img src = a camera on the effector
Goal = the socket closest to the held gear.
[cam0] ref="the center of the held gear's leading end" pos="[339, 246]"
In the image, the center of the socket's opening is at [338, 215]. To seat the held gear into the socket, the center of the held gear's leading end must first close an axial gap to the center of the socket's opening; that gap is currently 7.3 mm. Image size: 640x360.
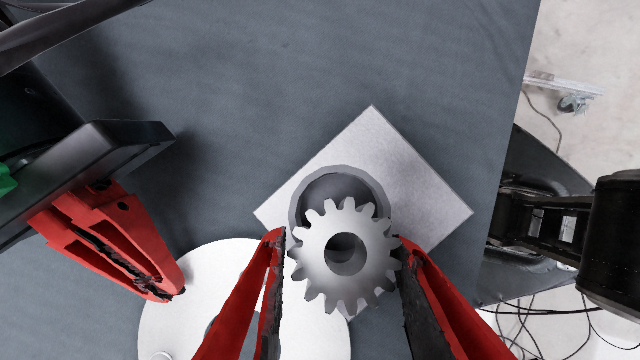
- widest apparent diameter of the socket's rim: 89 px
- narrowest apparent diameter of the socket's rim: 87 px
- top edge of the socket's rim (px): [338, 171]
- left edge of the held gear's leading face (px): [293, 246]
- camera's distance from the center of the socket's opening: 11.8 cm
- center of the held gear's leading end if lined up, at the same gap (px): [339, 218]
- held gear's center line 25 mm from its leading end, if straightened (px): [340, 265]
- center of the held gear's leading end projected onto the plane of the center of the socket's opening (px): [338, 242]

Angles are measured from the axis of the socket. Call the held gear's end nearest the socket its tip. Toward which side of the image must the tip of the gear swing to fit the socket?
Right

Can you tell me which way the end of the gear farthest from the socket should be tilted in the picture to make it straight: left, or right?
Left

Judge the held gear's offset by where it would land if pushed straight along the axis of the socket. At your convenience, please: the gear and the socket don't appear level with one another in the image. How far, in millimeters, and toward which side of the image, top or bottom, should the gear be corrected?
Toward the top, 13.4 mm

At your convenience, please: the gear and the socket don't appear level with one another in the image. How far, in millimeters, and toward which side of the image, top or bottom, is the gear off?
Toward the bottom, 13.4 mm

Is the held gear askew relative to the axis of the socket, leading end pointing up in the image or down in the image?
down

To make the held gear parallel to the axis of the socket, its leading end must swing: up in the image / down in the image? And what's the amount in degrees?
up, 10°
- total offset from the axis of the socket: 0.0134 m
